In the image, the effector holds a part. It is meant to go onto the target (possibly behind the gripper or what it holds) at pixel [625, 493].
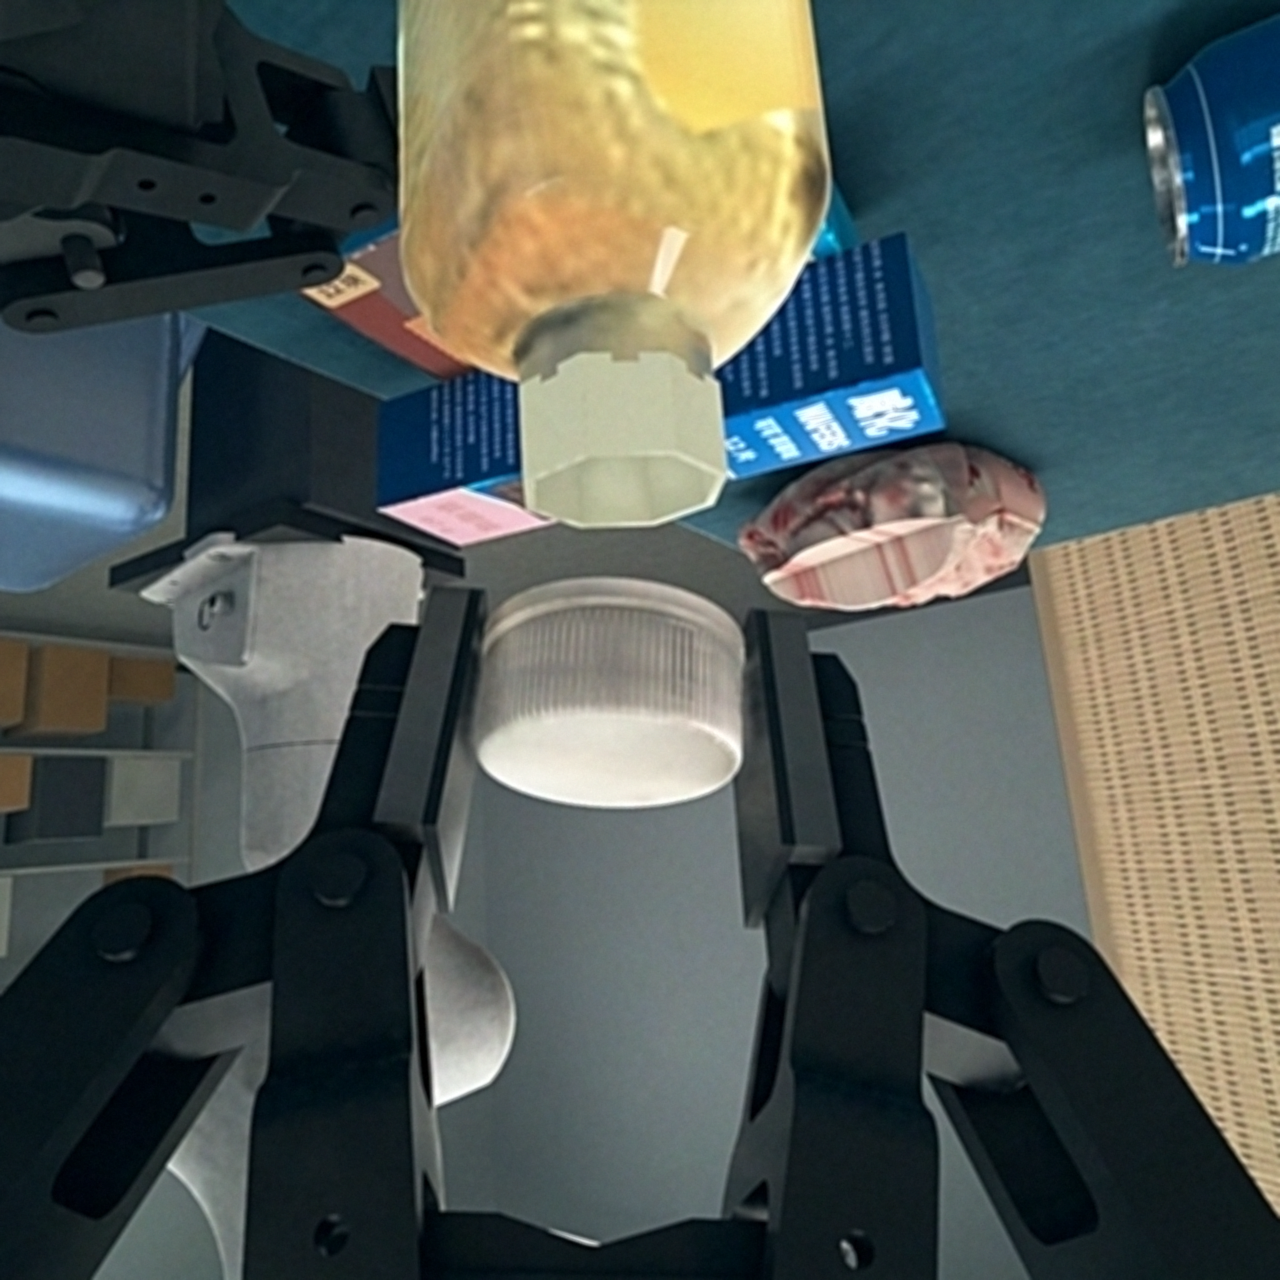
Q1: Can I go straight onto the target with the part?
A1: No. Swing the part's rear end 5° right and 17° away from the camera, pivoting on its leading end. Shift the part 3.2 mm right. Then push it straight on.
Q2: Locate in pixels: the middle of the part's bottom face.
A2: (613, 647)
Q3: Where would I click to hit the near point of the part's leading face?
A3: (611, 575)
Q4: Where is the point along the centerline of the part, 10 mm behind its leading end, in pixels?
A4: (610, 711)
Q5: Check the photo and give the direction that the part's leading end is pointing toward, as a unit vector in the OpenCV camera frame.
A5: [0.02, -0.87, 0.49]
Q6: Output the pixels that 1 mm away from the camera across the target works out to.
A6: 2.5
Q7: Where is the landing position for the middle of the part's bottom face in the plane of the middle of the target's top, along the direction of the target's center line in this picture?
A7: (603, 494)
